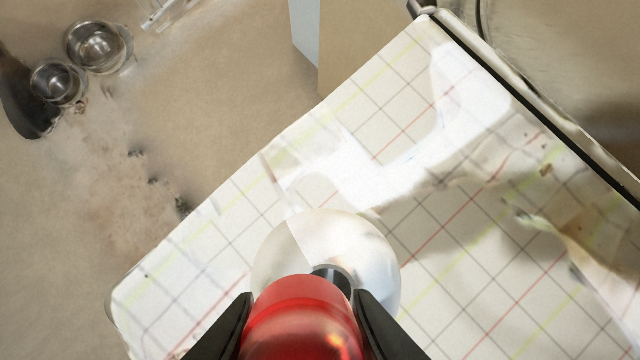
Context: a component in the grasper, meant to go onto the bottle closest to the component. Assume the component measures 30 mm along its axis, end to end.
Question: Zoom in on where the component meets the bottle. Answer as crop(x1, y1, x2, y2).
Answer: crop(220, 180, 400, 360)
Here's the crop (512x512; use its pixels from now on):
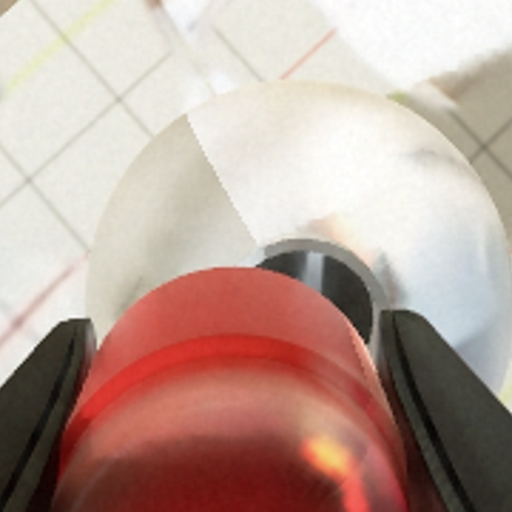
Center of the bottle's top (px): x=301, y=332

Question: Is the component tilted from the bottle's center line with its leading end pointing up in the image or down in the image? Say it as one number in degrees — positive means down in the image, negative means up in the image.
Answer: -9.7

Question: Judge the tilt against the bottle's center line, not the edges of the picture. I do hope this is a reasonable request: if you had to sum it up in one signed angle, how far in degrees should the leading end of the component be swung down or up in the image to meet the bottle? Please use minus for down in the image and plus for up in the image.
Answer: -9.7°
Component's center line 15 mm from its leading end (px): x=231, y=483

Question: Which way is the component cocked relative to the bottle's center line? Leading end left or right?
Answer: Left

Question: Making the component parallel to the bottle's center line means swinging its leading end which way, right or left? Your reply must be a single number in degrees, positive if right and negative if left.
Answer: 3.5
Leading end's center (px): x=232, y=408

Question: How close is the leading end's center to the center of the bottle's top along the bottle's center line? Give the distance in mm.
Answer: Unclear from nearly end-on: roughly 21 to 34 mm. A side view would settle it.
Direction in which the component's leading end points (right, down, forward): [-0.05, 0.02, 1.00]
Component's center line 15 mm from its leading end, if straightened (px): x=220, y=450

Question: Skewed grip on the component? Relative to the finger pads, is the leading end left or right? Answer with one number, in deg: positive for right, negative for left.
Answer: 0.1

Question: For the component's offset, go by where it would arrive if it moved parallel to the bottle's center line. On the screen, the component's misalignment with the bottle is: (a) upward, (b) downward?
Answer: (b) downward
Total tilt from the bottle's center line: 10.3 degrees
